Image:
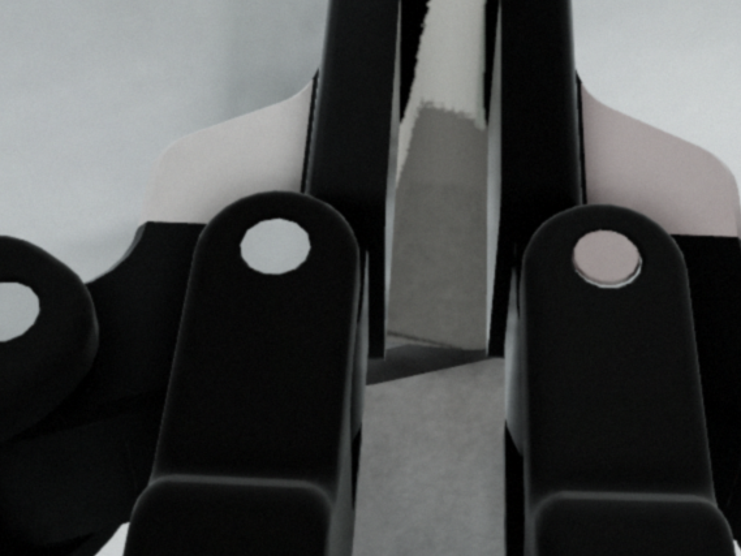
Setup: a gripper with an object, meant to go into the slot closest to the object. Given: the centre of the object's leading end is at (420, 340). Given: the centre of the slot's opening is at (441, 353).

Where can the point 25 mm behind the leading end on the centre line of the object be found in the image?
(424, 239)

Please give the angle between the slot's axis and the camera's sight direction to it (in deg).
30

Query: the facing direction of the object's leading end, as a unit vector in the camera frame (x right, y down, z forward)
[-0.03, 0.60, 0.80]

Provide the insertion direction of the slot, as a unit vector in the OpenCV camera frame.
[0.12, 0.64, 0.76]

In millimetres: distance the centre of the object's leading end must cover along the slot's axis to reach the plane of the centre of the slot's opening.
2.7 mm

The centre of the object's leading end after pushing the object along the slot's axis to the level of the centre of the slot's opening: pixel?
(423, 350)

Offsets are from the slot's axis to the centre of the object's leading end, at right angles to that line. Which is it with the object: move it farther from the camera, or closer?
Move it closer to the camera, 1.0 mm.

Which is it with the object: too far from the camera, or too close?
Too far from the camera, 1.0 mm.

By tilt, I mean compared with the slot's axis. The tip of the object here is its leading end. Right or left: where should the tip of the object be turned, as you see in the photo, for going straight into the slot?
right

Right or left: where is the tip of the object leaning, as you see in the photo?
left

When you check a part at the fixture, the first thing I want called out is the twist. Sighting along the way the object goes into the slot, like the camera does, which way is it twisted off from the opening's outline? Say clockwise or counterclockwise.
clockwise

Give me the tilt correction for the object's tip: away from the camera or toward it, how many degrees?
Toward the camera, 5°

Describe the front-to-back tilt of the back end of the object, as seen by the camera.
Leaning toward the camera

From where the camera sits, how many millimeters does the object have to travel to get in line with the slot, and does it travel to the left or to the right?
2.0 mm, to the right
